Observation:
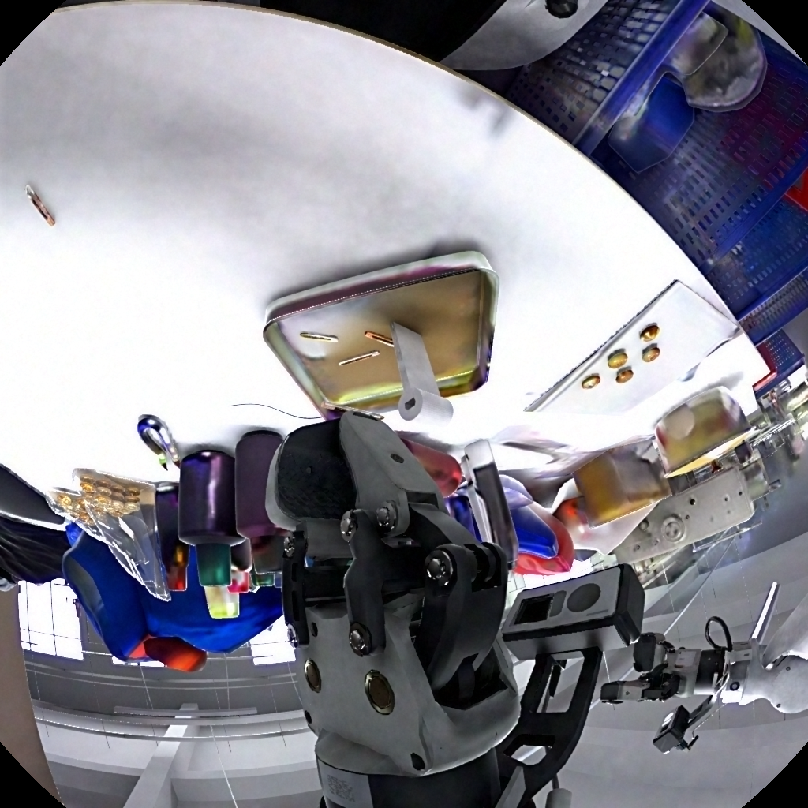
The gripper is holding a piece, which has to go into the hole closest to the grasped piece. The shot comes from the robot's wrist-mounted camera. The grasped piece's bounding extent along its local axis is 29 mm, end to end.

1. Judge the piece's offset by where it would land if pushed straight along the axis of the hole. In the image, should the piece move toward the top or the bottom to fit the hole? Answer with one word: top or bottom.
top
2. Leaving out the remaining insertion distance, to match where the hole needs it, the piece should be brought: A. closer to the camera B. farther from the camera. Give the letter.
B
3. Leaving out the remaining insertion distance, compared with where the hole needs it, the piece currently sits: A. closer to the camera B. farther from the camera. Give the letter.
A
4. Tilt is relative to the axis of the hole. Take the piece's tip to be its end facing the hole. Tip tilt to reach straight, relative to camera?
6° away from the camera.
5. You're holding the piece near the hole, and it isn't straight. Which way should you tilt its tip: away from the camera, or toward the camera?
away
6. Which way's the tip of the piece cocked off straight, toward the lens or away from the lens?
Toward
